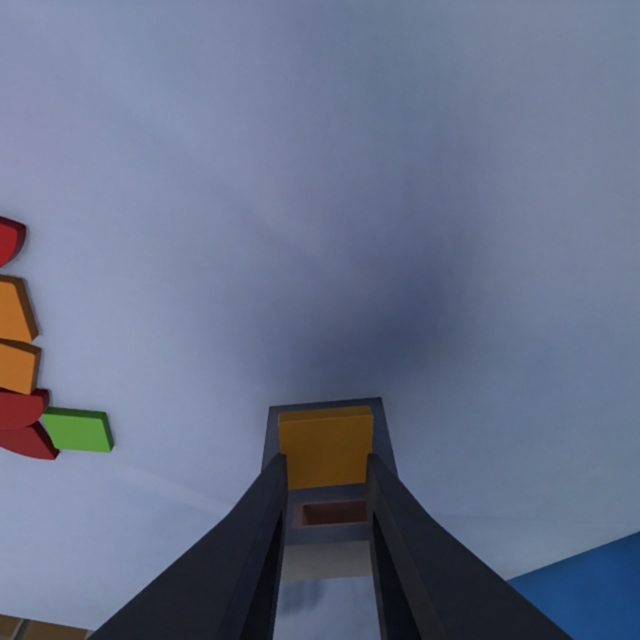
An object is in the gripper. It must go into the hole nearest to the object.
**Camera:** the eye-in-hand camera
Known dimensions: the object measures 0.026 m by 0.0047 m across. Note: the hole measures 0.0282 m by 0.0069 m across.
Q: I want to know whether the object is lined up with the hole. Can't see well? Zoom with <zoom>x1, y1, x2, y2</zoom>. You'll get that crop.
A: <zoom>240, 370, 430, 560</zoom>
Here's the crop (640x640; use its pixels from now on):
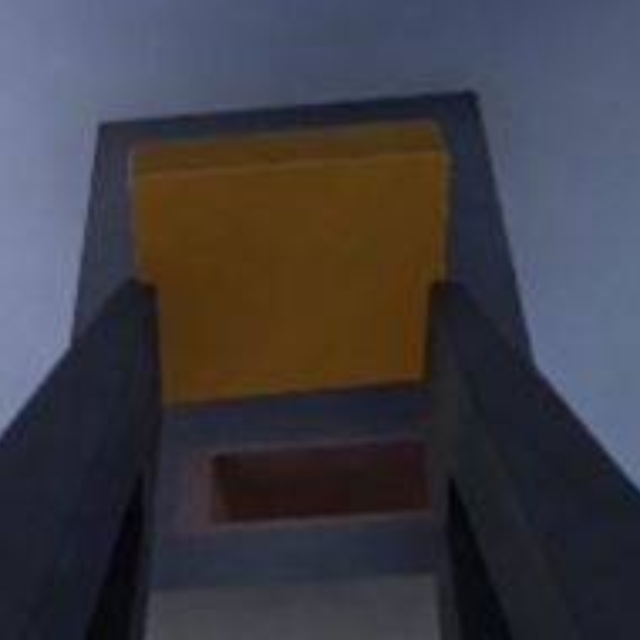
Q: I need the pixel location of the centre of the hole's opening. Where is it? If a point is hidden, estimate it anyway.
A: x=347, y=479
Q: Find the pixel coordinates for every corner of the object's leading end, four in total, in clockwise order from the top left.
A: x=149, y=362, x=426, y=336, x=438, y=378, x=149, y=406
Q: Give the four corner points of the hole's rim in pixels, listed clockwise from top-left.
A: x=211, y=454, x=481, y=435, x=492, y=505, x=209, y=524
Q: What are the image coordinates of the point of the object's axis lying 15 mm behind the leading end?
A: x=289, y=247
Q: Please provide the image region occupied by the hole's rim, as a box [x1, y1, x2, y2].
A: [209, 435, 492, 524]
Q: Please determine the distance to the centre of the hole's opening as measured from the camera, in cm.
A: 13.7 cm
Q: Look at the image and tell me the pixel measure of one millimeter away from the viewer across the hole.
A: 10.1
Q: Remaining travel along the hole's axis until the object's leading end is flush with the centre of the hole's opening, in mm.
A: 21.3 mm
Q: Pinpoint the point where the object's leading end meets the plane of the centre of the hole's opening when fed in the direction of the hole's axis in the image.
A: x=311, y=485
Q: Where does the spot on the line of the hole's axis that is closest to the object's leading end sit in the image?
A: x=332, y=363
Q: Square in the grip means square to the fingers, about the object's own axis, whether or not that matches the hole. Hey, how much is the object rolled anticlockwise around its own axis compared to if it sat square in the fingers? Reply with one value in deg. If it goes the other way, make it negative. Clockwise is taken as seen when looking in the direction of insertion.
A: +6
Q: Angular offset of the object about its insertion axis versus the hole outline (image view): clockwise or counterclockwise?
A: counterclockwise
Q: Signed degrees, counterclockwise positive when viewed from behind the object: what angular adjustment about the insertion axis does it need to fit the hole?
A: -5
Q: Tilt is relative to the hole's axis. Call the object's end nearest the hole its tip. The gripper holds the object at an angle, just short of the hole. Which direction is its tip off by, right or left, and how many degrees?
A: Left, 6 degrees
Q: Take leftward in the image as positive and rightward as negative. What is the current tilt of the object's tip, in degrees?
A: 6°
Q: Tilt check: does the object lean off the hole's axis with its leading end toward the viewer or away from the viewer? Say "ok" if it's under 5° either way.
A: toward
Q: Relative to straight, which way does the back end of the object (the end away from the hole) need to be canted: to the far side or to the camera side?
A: Camera side
